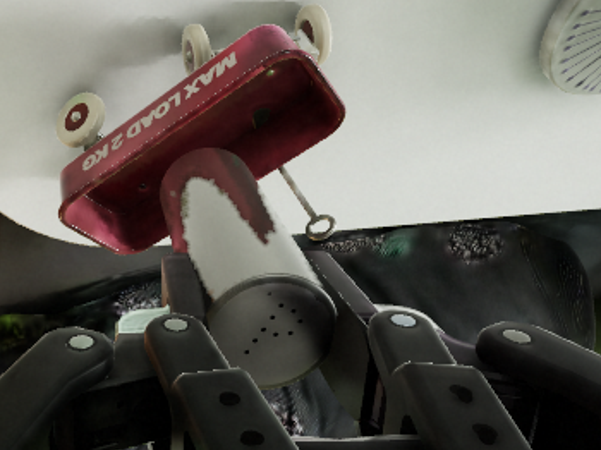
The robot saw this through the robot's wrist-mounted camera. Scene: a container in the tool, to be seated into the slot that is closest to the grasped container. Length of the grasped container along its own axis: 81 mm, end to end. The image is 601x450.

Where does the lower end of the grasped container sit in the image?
(206,191)
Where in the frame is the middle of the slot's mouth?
(199,169)
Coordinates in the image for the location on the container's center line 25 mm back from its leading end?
(220,224)
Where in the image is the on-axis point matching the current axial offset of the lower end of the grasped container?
(209,194)
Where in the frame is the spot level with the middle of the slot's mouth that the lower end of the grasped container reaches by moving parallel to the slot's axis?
(196,166)
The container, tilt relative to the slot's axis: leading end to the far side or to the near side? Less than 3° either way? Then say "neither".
Far side
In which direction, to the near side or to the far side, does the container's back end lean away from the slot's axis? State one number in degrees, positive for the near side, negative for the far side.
29
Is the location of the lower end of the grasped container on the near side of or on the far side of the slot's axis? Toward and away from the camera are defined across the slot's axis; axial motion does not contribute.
Near side
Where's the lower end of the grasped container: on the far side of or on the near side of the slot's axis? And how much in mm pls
Near side, 2.2 mm
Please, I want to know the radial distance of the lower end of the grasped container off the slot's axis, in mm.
2.3 mm
